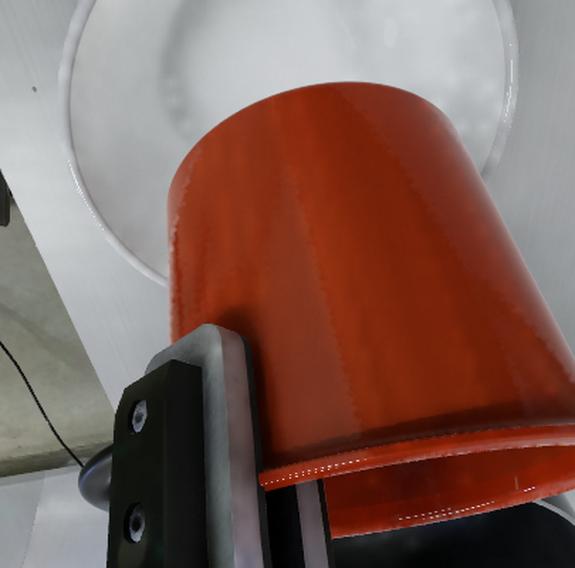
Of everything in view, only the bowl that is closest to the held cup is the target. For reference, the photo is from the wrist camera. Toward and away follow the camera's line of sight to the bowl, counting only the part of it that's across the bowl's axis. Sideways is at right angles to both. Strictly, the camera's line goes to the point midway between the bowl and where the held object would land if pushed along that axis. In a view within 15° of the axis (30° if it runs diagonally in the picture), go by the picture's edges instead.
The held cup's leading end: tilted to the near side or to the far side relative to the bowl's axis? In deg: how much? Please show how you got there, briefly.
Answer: If it were straight, the held cup would be seen about 30° from end-on
It's seen about 51° from end-on
Its back end leans 51 - 30 = 21° to the far side, so its leading end points to the near side
=> Near side, 21 degrees
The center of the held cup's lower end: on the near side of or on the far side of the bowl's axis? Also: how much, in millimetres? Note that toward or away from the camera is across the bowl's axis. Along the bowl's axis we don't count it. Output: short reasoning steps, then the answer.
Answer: Leading end at (311, 197), bowl at (290, 141)
Gap along the axis ≈ 18.4 mm
Pushed straight in, it lands at (300, 168)
Its miss has a component of 28.6 px to the far side
Scale that way ≈ 3.13 px/mm
Offset = 28.6 / 3.13 = 9.1 mm
=> Far side, 9.1 mm
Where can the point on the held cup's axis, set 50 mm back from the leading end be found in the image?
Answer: (353, 367)
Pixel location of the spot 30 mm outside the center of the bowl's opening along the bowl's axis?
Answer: (308, 188)
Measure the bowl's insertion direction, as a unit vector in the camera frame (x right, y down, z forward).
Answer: [-0.07, -0.60, 0.80]
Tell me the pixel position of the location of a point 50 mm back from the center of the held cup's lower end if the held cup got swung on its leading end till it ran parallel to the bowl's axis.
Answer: (355, 315)
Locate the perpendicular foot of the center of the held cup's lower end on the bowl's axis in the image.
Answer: (301, 168)
